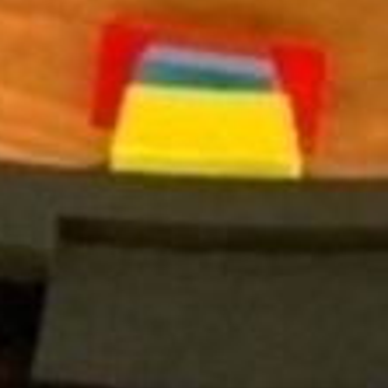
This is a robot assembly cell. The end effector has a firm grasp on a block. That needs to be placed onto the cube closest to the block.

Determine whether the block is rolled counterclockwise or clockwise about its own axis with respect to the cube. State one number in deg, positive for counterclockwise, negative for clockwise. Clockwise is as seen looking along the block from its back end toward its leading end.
+4
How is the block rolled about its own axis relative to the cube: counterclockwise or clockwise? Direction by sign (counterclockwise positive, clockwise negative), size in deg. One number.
+4
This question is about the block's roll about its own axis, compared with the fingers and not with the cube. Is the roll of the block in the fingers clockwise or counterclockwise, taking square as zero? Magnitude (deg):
clockwise, 1 degree
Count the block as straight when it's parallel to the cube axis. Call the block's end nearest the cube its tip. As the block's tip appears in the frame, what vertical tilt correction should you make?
Tip tilted down
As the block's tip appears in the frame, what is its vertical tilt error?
Tip tilted up
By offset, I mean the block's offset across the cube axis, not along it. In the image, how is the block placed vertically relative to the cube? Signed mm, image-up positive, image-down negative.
-1.8 mm
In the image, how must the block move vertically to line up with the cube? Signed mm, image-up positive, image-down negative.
+1.8 mm
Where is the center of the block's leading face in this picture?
x=201, y=156
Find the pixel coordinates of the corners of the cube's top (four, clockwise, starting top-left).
x=135, y=58, x=280, y=77, x=260, y=212, x=116, y=193
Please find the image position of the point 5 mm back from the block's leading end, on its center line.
x=201, y=167
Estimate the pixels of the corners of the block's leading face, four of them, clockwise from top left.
x=124, y=82, x=288, y=92, x=275, y=222, x=119, y=213
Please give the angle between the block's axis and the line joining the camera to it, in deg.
26 degrees
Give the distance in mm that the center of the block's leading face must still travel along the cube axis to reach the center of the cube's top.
Unclear when looking along the axis: probably 1 to 20 mm. A look from the side would help.
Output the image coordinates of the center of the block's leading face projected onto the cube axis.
x=197, y=147
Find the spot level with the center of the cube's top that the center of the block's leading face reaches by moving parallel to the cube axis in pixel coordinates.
x=202, y=146
